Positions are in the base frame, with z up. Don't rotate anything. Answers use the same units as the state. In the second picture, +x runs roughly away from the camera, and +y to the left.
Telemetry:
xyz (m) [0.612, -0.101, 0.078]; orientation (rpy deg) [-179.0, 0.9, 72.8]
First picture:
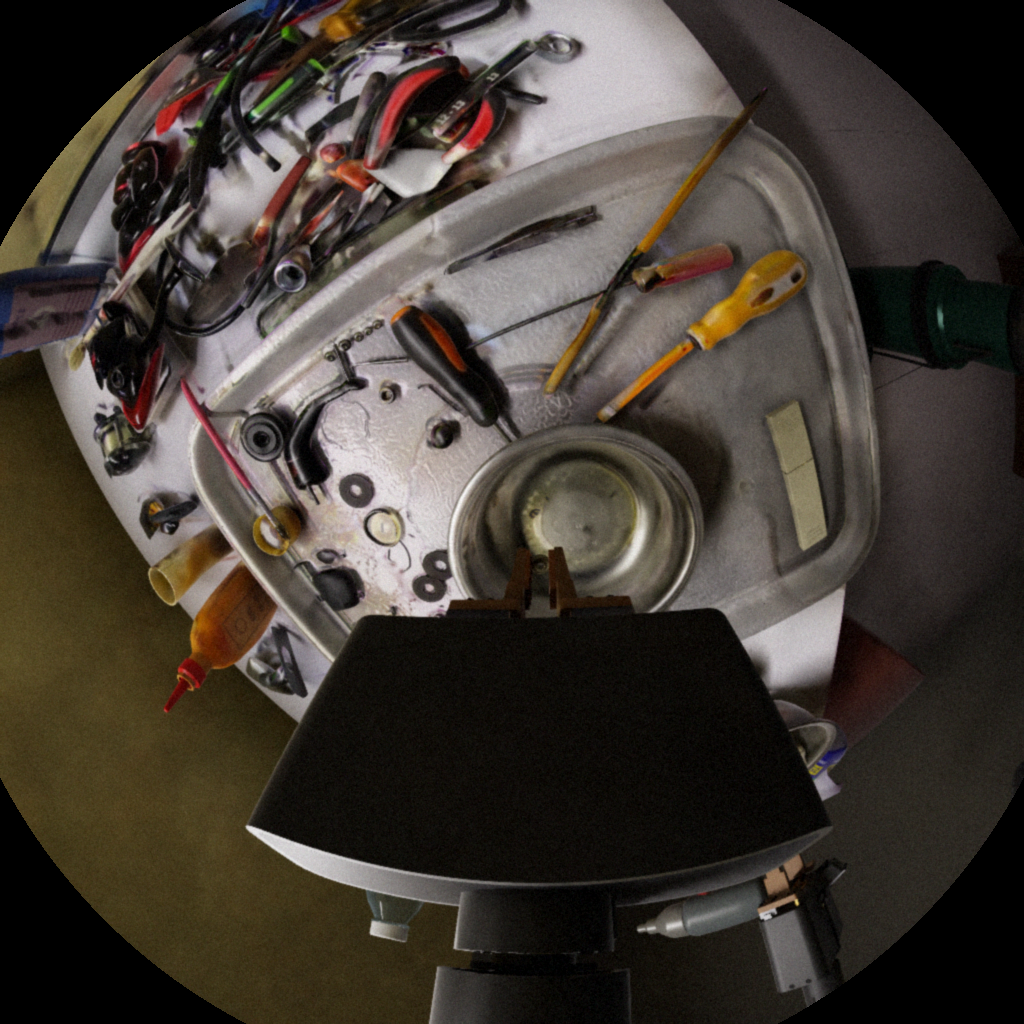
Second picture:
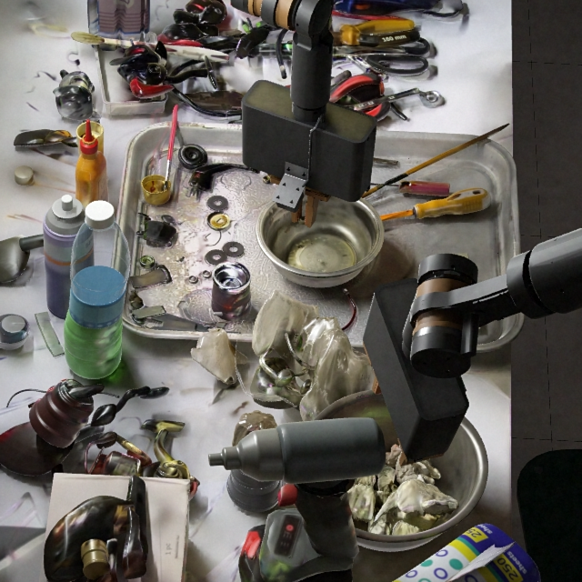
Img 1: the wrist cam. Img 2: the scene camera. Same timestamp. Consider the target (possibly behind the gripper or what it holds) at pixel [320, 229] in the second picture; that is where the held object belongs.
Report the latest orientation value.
[-179.0, 0.9, 72.8]
